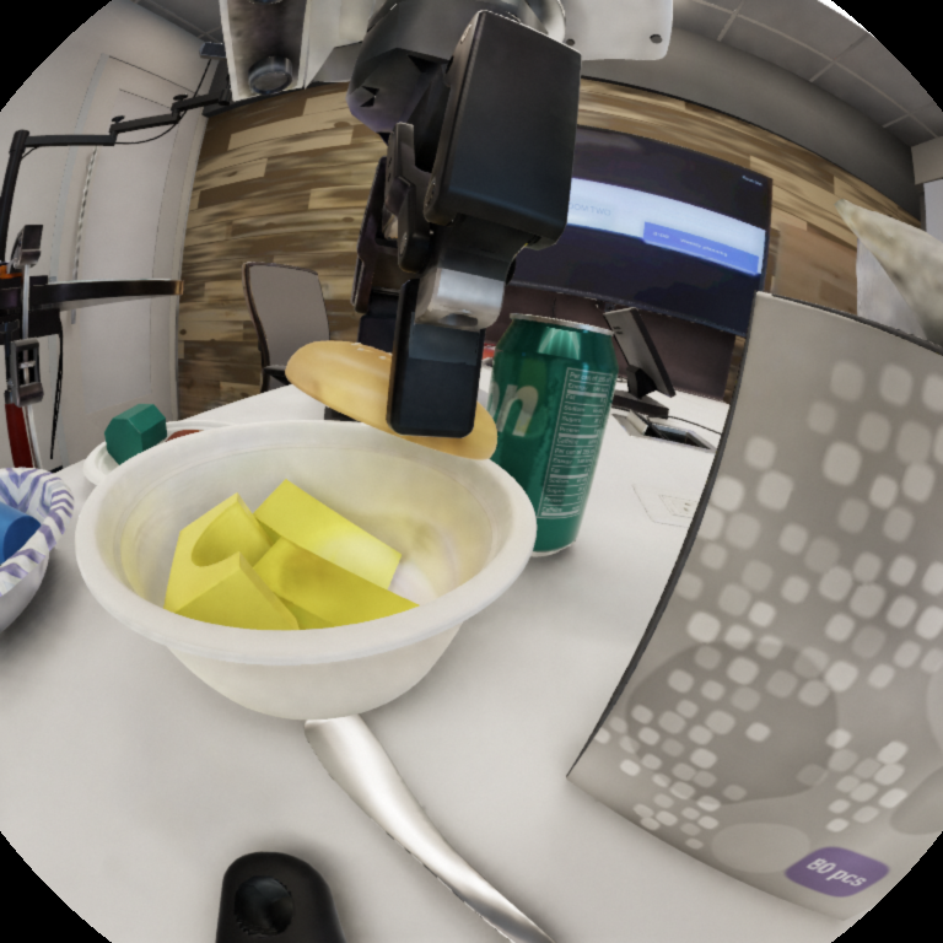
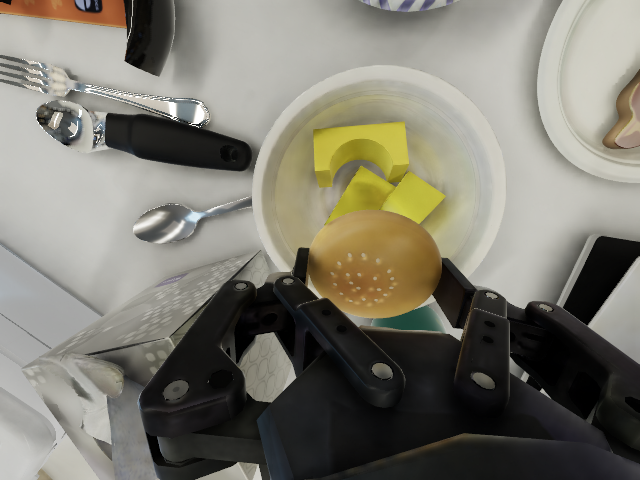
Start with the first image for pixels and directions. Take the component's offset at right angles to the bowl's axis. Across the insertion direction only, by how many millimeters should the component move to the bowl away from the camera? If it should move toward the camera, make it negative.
-7.3 mm
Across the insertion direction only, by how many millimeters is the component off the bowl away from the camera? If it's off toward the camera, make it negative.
+7.3 mm
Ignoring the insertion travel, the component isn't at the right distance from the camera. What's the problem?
It's too far from the camera.
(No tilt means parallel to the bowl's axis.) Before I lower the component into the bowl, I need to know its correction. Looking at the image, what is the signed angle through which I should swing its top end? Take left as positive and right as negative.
19°
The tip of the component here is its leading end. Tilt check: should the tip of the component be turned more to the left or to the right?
right
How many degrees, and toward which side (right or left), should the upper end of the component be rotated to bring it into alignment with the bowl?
19° to the left
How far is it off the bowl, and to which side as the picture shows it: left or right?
28.9 mm to the right
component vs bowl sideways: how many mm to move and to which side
28.9 mm, left
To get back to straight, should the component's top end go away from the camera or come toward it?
Toward
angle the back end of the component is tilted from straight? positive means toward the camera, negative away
-4°
